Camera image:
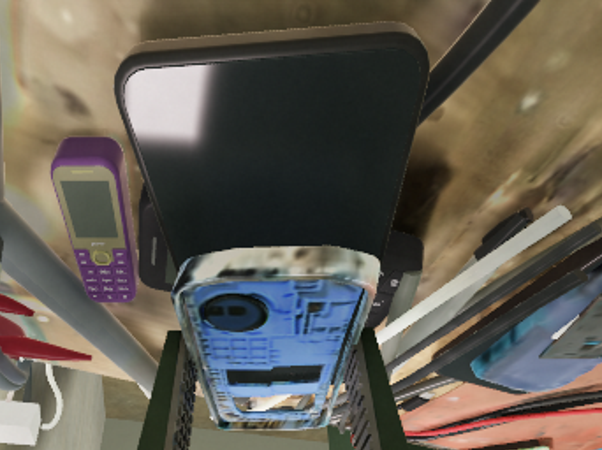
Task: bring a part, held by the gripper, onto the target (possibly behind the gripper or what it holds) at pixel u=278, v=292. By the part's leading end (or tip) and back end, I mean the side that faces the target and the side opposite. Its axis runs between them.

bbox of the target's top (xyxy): [98, 32, 443, 389]
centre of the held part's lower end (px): [276, 358]
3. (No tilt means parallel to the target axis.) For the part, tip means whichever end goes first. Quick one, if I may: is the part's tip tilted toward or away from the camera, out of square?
Toward
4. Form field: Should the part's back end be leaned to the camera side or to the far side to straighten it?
The back end should be leaned 3.8° to the camera side.
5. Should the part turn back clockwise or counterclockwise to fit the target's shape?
counterclockwise
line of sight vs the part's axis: 62.2°
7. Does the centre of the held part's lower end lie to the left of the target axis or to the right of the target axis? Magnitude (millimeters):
1.6 mm left
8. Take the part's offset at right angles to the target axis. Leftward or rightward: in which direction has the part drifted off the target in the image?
Leftward
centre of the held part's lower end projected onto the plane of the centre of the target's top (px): [275, 320]
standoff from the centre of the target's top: 19.7 mm
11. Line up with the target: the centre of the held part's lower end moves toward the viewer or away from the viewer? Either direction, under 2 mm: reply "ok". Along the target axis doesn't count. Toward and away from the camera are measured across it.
toward
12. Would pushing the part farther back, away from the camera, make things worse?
Yes
